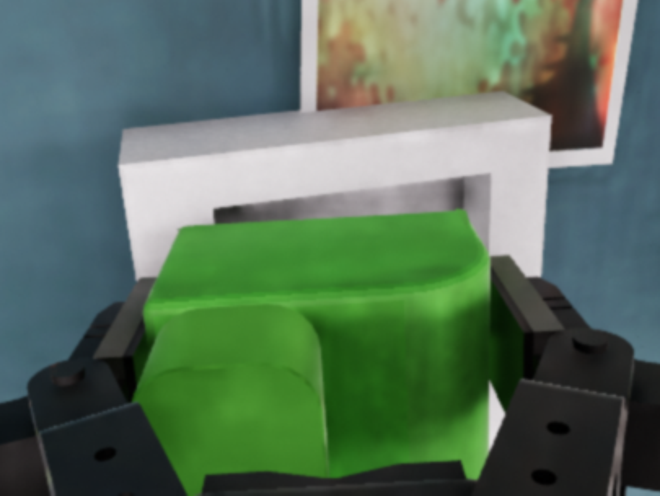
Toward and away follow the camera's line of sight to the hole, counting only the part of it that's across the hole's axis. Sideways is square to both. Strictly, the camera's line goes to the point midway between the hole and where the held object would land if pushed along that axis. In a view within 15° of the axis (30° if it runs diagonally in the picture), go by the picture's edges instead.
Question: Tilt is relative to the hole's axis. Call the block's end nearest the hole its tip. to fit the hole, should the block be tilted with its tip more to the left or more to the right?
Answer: left

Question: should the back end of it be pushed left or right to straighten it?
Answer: right

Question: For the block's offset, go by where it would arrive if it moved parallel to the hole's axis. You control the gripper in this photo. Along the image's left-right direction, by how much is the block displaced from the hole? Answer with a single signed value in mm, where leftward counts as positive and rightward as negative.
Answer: +10 mm

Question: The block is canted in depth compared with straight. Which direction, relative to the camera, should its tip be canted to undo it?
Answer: Toward the camera

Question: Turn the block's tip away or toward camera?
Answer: toward
